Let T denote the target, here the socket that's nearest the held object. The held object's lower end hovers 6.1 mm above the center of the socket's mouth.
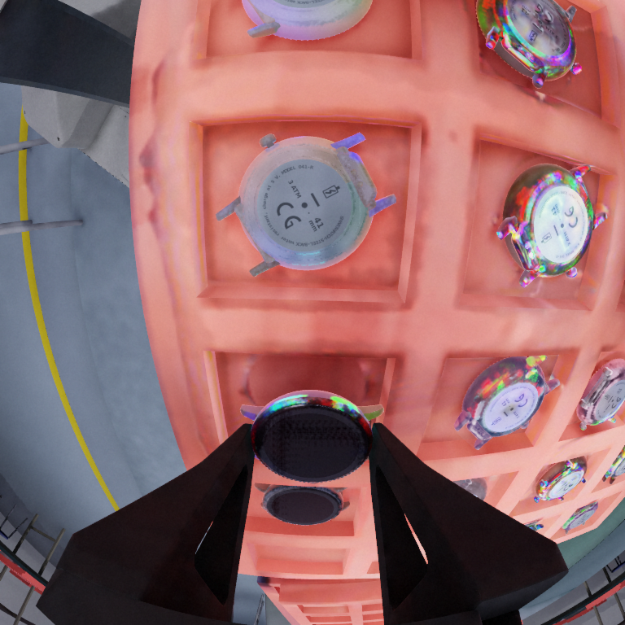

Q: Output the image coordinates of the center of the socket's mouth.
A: (296, 416)

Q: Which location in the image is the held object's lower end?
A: (312, 427)

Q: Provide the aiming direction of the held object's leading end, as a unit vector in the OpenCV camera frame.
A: [0.03, -0.37, 0.93]

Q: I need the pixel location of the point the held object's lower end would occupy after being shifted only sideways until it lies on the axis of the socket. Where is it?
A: (295, 427)

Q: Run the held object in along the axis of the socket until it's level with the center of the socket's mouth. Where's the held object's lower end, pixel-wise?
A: (312, 416)

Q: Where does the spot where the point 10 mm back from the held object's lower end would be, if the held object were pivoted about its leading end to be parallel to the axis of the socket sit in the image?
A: (311, 447)

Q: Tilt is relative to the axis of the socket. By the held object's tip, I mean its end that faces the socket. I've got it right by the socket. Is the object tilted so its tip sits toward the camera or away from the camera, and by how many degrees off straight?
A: Tip away from the camera, 2°
